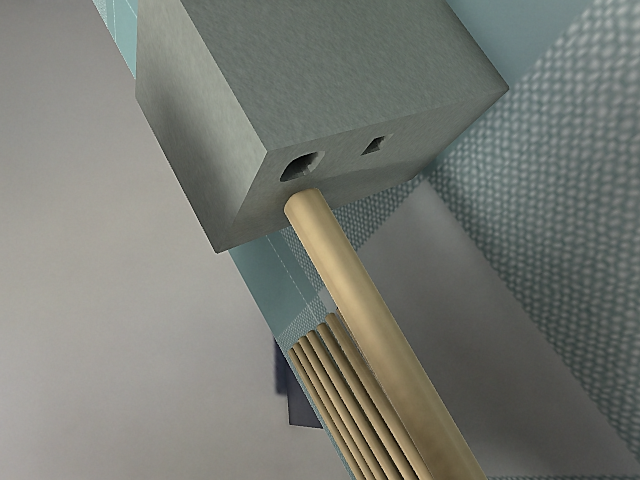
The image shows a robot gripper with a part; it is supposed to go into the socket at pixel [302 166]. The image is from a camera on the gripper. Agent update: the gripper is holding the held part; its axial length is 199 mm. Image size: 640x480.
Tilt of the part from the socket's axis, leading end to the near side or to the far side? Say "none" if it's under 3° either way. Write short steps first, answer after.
Leading end at (299, 197)
30 mm back along its center line: (397, 368)
If it were straight, that would be at (398, 367)
The difference has a component of 0.4 px to the near side
At about 1.15 px/mm, that's 0.4 / 1.15 = 0.3 mm
Its back end leans asin(0.3 / 30) = 1° that way, so its leading end points to the far side
So: none
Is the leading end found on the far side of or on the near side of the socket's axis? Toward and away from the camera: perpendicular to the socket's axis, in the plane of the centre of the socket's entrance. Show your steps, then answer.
Leading end at (299, 197), socket at (302, 166)
Gap along the axis ≈ 1.4 mm
Pushed straight in, it lands at (295, 190)
Its miss has a component of 17.1 px to the far side
Scale that way ≈ 2.24 px/mm
Offset = 17.1 / 2.24 = 7.6 mm
So: Far side
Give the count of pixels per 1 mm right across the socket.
7.0
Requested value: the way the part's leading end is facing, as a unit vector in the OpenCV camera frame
[-0.48, -0.85, 0.20]
